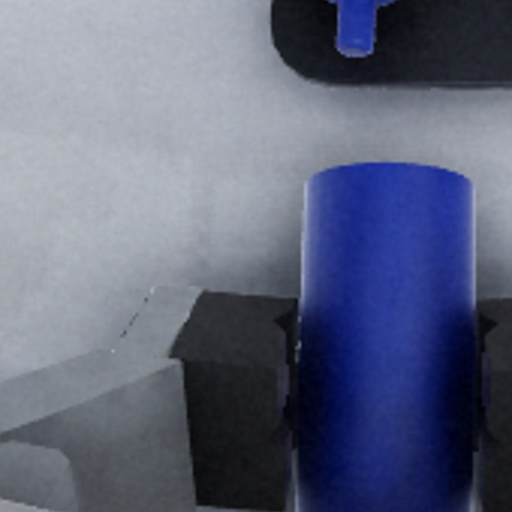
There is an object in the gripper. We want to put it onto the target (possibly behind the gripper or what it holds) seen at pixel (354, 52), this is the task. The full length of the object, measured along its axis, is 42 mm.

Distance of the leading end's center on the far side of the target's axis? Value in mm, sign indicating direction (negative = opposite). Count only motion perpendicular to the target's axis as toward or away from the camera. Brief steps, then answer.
Leading end at (389, 190), target at (354, 52)
Gap along the axis ≈ 16.1 mm
Pushed straight on, it lands at (392, 59)
Its miss has a component of 5.6 px further from the camera
Scale that way ≈ 2.92 px/mm
Offset = 5.6 / 2.92 = 1.9 mm
Final answer: 1.9

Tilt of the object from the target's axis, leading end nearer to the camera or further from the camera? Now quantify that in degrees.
7 degrees further

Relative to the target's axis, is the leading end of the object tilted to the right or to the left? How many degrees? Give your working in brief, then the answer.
Leading end at (389, 190)
30 mm back along its center line: (385, 454)
If it were straight, that would be at (383, 452)
The difference has a component of 1.5 px to the right
At about 9.9 px/mm, that's 1.5 / 9.9 = 0.2 mm
Its rear end leans asin(0.2 / 30) = 0° that way
Final answer: 0 degrees
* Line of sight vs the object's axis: 71 degrees
